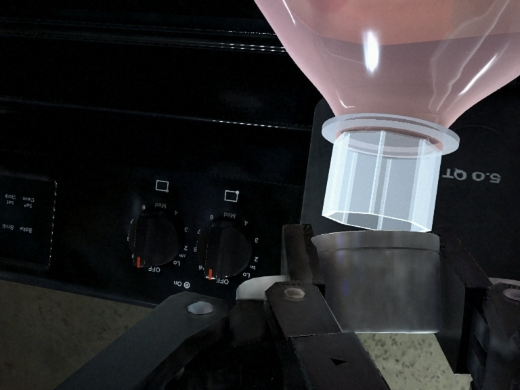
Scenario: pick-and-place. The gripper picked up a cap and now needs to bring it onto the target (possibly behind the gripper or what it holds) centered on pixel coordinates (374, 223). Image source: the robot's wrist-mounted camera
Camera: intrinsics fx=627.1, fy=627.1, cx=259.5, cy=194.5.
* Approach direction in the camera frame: [0.17, -0.97, 0.18]
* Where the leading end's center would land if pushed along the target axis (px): [374, 226]
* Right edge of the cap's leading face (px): [438, 236]
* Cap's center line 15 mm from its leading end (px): [375, 298]
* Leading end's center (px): [373, 237]
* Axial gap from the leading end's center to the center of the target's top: 3.0 mm
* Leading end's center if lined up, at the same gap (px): [372, 235]
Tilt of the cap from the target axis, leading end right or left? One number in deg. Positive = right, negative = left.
-10
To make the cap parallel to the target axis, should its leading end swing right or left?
Right
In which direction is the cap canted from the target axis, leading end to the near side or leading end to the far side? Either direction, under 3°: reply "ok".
ok
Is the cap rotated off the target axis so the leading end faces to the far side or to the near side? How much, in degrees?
1° to the far side
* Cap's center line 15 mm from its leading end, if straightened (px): [364, 297]
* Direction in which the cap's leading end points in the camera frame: [0.00, -0.98, 0.22]
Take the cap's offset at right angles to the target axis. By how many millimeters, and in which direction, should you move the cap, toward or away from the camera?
4.1 mm toward the camera
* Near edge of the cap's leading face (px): [374, 227]
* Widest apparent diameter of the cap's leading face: 129 px
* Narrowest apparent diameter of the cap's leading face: 18 px
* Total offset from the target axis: 4.1 mm
